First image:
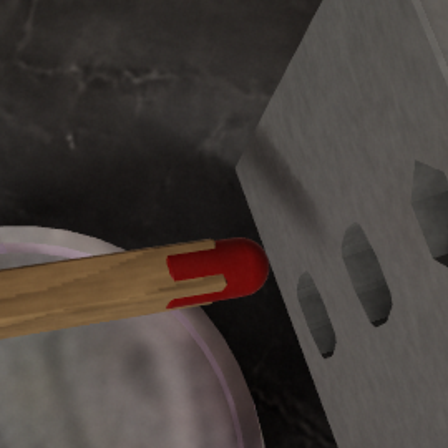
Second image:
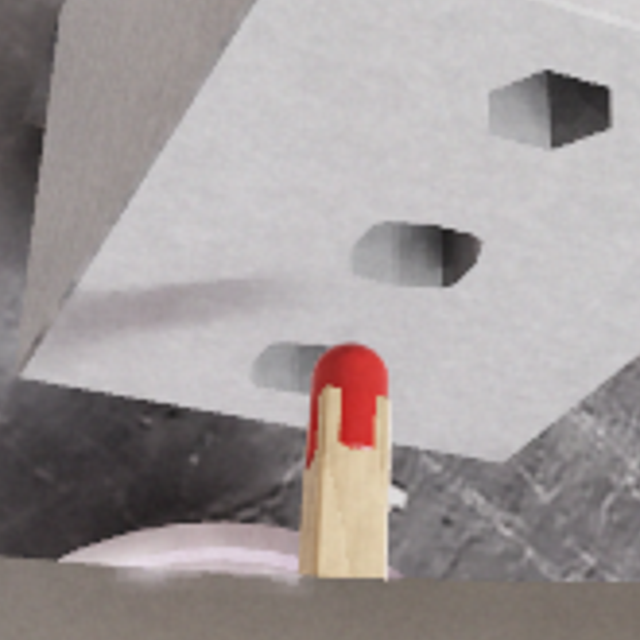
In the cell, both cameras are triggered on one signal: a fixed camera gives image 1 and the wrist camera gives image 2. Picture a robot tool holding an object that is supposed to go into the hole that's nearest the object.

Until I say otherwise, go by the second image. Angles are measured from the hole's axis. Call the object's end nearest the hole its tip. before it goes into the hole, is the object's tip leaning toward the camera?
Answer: no
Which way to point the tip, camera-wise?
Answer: Toward the camera.
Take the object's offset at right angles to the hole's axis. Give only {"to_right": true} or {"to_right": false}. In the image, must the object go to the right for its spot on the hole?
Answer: {"to_right": true}
